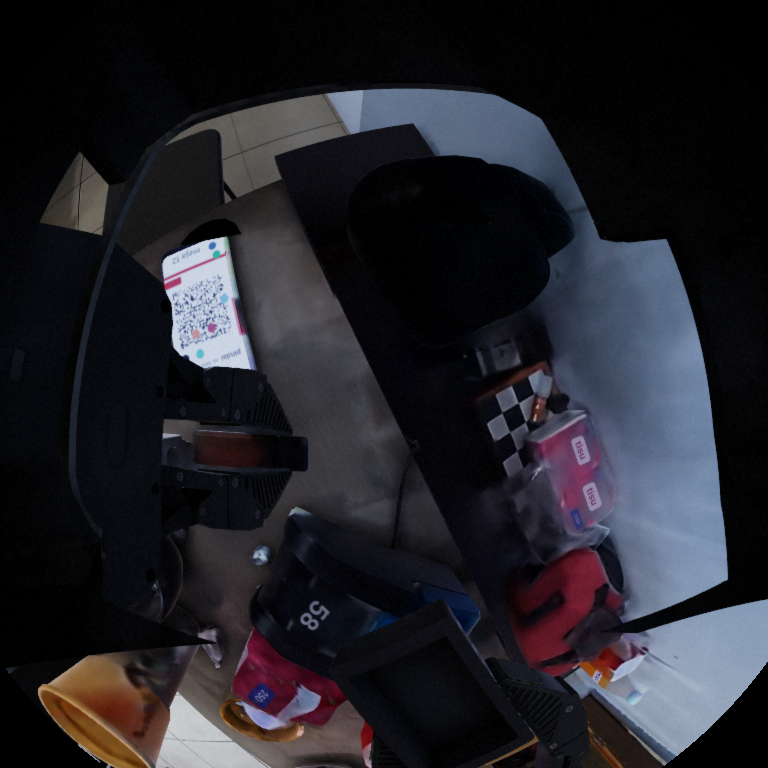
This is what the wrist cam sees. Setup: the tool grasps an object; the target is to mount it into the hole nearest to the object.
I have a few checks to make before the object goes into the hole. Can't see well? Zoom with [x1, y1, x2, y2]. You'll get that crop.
[150, 340, 330, 520]
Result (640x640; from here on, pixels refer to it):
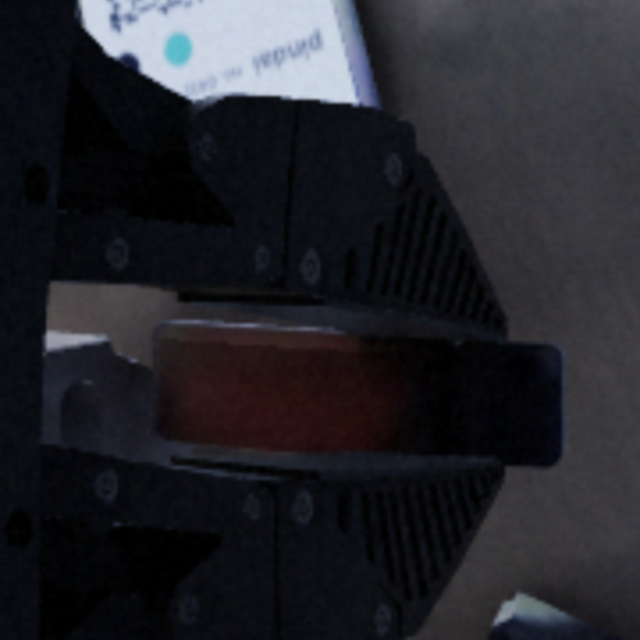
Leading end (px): [158, 379]
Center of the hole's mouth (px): [83, 461]
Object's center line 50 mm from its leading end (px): [395, 397]
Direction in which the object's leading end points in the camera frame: [-1.00, -0.02, -0.07]
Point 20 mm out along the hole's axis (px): [178, 473]
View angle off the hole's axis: 61°
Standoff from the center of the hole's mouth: 6.2 mm
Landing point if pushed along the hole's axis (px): [131, 376]
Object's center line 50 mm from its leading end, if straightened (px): [398, 399]

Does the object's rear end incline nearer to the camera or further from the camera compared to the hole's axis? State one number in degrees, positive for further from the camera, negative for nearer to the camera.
-3

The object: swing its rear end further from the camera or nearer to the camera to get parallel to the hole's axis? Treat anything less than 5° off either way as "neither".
neither

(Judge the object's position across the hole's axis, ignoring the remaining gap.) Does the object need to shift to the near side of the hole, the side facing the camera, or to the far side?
near

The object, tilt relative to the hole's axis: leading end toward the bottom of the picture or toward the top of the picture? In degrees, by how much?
0°

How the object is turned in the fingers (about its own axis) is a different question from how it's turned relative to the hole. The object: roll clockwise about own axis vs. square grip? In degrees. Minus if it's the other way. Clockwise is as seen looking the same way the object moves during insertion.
-8
